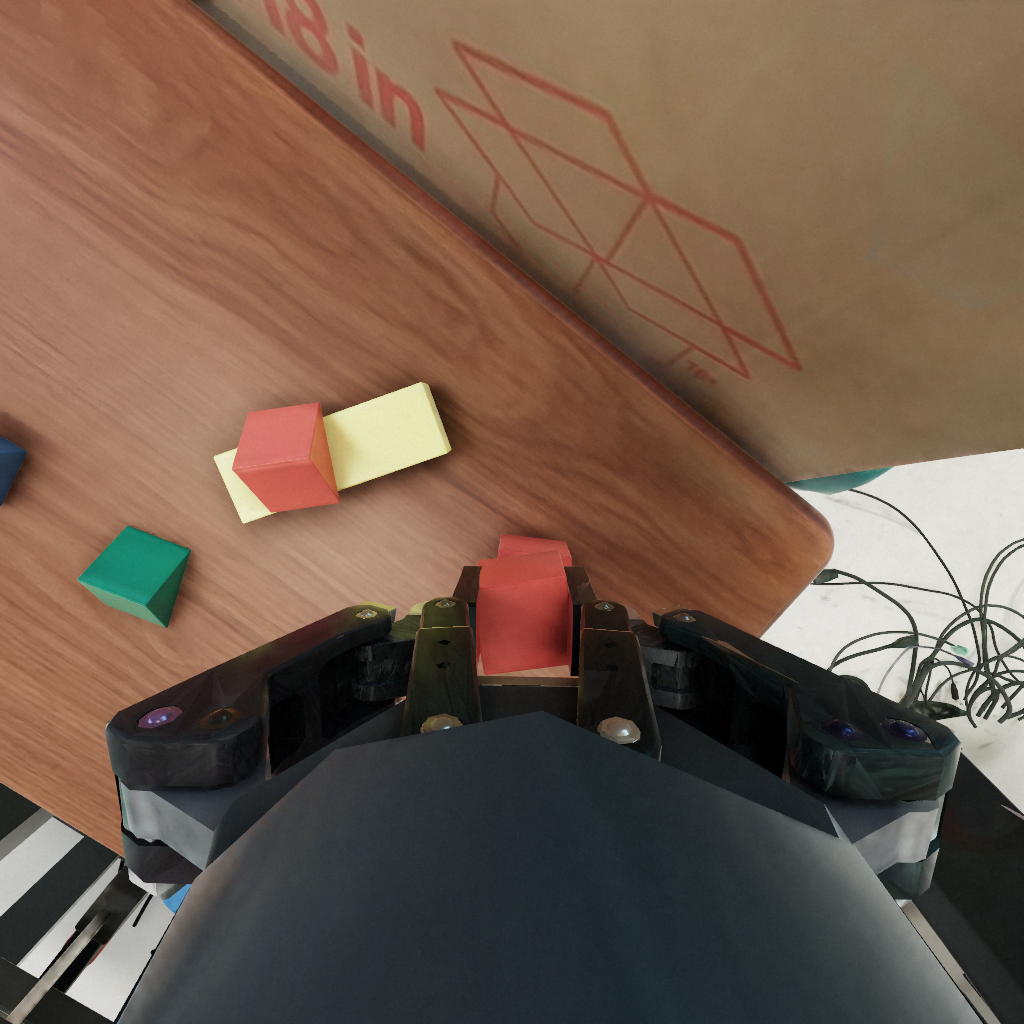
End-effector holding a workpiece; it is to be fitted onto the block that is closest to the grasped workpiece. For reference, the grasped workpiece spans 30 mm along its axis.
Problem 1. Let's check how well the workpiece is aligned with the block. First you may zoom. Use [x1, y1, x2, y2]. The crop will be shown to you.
[450, 510, 610, 670]
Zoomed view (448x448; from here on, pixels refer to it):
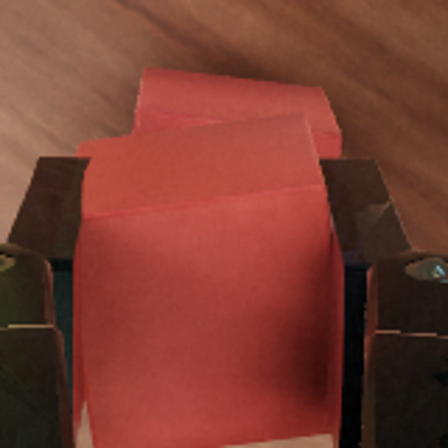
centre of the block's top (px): (225, 226)
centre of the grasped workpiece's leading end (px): (207, 231)
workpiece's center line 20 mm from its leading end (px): (208, 292)
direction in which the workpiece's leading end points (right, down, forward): [0.01, -0.19, 0.98]
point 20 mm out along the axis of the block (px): (229, 281)
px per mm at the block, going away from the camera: 7.0
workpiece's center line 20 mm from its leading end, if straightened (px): (208, 290)
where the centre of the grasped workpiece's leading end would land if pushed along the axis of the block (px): (206, 204)
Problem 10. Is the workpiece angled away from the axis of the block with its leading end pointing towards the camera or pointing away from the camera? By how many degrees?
1° towards
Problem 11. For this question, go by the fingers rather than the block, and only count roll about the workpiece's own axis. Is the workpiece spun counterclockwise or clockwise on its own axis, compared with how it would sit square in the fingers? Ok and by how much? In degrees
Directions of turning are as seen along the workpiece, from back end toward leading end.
9° counterclockwise
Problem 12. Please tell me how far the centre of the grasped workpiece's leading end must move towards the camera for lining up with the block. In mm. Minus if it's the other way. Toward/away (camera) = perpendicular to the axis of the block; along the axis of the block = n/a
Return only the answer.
-3.3
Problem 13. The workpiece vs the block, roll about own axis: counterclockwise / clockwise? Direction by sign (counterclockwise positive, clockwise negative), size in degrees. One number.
15
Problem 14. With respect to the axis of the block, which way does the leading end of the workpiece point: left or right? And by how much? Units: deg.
0°
